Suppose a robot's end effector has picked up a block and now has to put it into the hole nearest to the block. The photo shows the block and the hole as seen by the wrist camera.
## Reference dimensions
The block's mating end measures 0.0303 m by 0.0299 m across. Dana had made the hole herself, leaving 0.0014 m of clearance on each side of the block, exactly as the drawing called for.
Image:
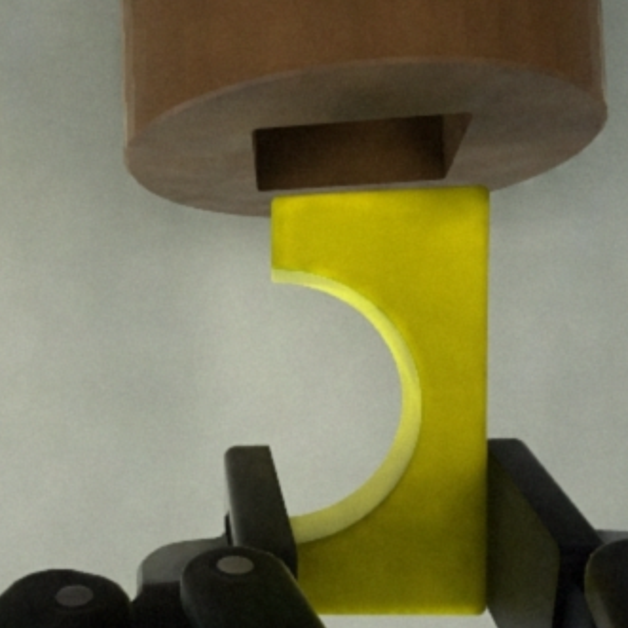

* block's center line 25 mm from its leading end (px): [371, 368]
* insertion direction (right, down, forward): [-0.03, -1.00, 0.07]
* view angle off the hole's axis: 72°
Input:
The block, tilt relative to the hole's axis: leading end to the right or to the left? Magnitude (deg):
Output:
2° right
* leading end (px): [370, 202]
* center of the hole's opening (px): [355, 156]
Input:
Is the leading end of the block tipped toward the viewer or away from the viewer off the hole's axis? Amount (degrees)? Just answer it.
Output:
8° toward
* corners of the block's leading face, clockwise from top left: [270, 193], [491, 183], [455, 210], [270, 218]
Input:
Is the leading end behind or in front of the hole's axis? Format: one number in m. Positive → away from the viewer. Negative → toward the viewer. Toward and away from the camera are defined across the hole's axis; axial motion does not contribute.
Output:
-0.0127
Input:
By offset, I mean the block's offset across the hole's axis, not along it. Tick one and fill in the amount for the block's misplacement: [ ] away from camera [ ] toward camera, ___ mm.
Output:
Toward camera, 12.7 mm
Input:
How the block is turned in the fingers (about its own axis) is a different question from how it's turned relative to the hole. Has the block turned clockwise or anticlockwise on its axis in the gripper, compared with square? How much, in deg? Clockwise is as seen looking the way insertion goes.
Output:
6° anticlockwise
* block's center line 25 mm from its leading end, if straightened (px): [377, 367]
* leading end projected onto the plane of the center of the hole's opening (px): [367, 128]
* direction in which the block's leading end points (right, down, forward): [-0.03, -1.00, -0.08]
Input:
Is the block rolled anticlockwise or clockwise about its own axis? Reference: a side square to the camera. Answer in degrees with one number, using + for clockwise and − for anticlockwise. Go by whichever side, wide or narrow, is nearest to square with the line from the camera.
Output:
+5
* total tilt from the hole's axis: 9°
